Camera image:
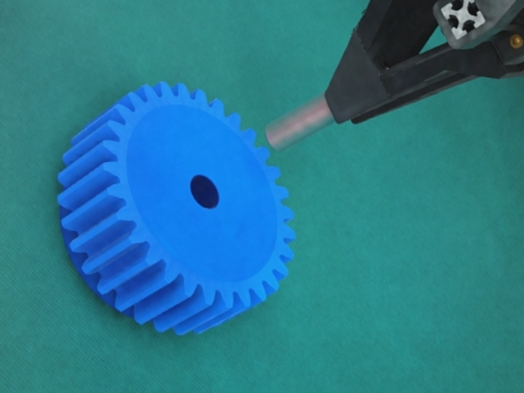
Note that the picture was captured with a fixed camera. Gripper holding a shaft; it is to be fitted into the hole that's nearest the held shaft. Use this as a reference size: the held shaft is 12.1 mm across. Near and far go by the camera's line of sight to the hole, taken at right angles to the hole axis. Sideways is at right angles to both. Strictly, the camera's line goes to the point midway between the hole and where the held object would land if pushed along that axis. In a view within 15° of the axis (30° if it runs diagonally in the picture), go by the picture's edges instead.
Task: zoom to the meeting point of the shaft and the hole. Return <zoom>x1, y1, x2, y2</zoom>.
<zoom>160, 70, 360, 270</zoom>
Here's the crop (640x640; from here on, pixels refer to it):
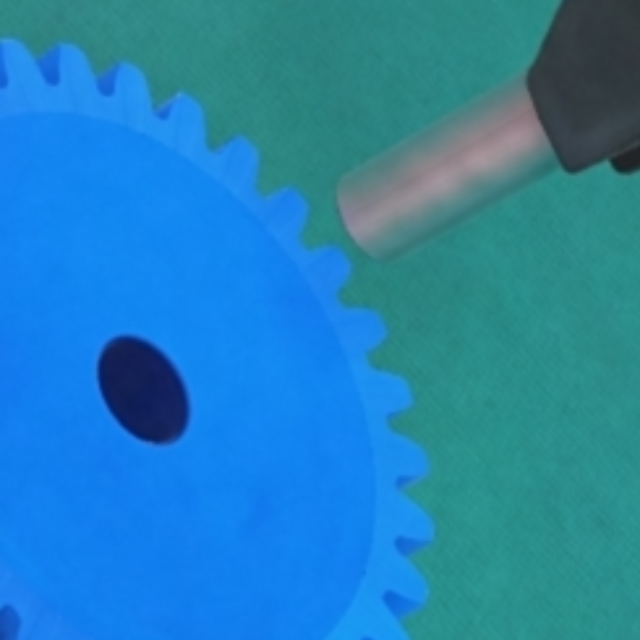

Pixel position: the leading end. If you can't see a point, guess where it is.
[367, 220]

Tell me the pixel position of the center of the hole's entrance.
[144, 389]

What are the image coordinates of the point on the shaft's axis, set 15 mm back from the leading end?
[464, 164]

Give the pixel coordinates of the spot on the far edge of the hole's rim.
[175, 369]

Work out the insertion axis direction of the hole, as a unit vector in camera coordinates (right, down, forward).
[-0.66, 0.40, 0.64]

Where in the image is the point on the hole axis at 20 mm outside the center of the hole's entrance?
[249, 323]

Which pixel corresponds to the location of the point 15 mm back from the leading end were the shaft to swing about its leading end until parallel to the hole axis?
[453, 165]

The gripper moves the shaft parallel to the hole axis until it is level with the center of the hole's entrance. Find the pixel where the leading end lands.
[143, 364]

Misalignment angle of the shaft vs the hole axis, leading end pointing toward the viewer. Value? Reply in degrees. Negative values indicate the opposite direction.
9

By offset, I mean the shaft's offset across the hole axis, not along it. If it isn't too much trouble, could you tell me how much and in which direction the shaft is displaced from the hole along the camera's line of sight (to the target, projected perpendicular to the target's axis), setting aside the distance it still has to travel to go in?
2.3 mm away from the camera

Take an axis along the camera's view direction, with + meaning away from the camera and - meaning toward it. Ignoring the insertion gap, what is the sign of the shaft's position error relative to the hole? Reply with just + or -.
+

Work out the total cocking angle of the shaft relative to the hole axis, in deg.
9
